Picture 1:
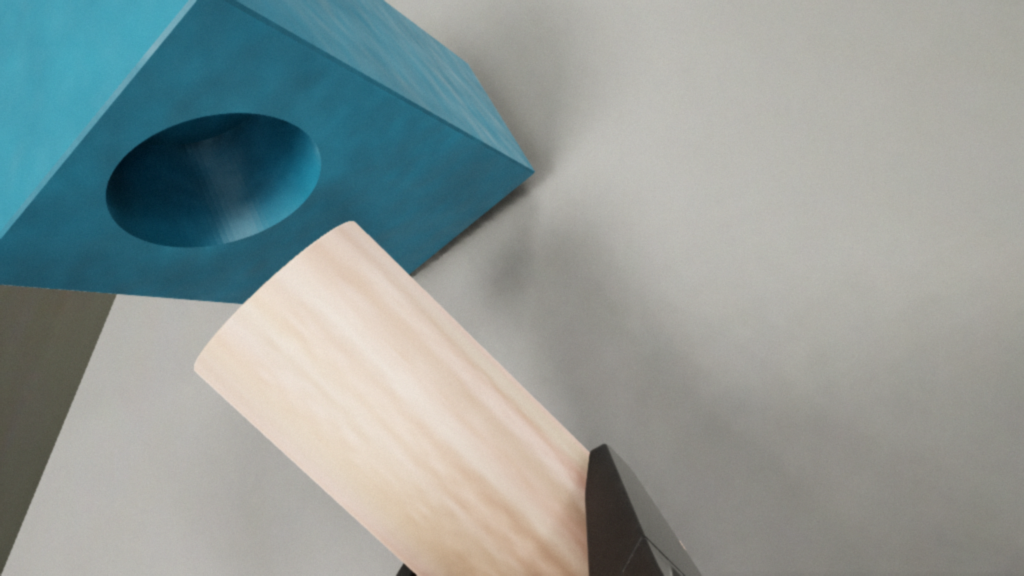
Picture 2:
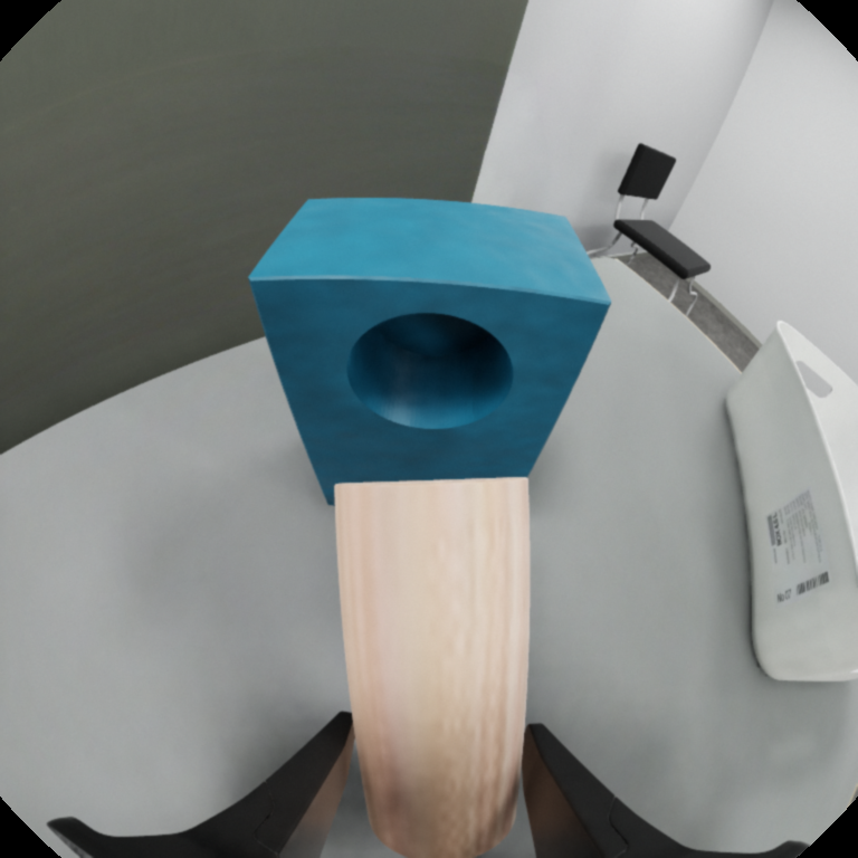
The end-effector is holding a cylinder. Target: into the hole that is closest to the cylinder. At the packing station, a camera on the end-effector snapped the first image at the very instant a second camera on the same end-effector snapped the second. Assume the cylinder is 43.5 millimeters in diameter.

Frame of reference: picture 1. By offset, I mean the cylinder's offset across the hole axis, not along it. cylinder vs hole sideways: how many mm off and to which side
2 mm, right
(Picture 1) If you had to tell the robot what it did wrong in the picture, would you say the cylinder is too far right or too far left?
I'd say it's too far right.
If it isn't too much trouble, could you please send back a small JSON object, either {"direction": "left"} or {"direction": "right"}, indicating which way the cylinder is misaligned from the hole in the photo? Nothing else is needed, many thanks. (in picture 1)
{"direction": "right"}
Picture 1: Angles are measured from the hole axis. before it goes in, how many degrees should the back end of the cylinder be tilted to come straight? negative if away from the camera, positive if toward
+19°
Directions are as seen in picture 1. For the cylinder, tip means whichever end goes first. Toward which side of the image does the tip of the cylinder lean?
Left
